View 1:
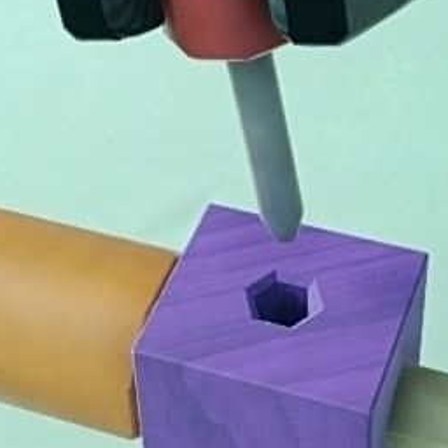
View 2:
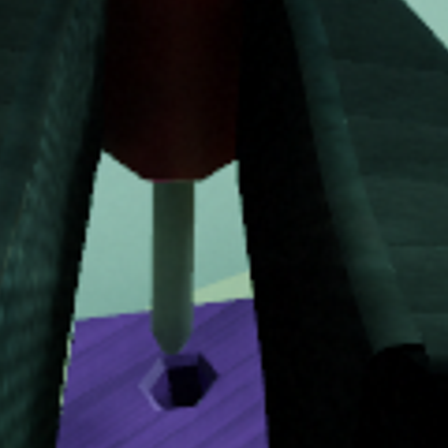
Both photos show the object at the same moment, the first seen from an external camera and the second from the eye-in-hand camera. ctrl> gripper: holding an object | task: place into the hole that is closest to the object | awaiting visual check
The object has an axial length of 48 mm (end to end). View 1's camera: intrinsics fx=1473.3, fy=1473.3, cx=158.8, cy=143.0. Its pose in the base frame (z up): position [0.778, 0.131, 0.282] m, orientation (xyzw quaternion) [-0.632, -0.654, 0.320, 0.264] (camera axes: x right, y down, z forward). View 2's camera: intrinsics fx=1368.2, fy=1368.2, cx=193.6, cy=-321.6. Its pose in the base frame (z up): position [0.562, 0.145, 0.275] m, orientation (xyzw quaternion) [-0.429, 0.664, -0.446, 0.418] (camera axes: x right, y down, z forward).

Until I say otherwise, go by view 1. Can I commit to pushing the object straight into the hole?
No. Tilt the object's back end 9 degrees right and 7 degrees closer to the camera, pivoting on its lower end. Shift the object 3 mm closer to the camera. Then slide it straight in.
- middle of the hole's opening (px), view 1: [284, 299]
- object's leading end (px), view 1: [287, 238]
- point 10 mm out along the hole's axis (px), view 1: [283, 227]
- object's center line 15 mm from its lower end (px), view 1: [260, 111]
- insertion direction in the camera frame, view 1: [0.06, 0.75, 0.66]
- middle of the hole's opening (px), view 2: [178, 380]
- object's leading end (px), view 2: [171, 348]
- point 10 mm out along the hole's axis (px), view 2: [160, 297]
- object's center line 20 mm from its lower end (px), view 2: [173, 178]
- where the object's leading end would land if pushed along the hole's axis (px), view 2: [182, 399]
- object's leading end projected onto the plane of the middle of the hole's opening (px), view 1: [287, 280]

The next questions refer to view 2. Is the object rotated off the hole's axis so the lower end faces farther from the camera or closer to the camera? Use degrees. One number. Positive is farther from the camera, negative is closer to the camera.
6

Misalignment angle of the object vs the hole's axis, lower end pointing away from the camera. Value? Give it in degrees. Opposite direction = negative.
6

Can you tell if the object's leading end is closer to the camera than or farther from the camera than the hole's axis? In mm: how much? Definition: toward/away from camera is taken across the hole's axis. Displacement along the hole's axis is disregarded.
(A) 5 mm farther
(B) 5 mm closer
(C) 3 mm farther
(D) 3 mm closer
D

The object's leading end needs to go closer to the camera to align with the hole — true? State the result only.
no

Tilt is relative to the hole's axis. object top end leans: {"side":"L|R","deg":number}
{"side":"R","deg":10}

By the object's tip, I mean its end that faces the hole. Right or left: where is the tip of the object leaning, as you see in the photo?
left
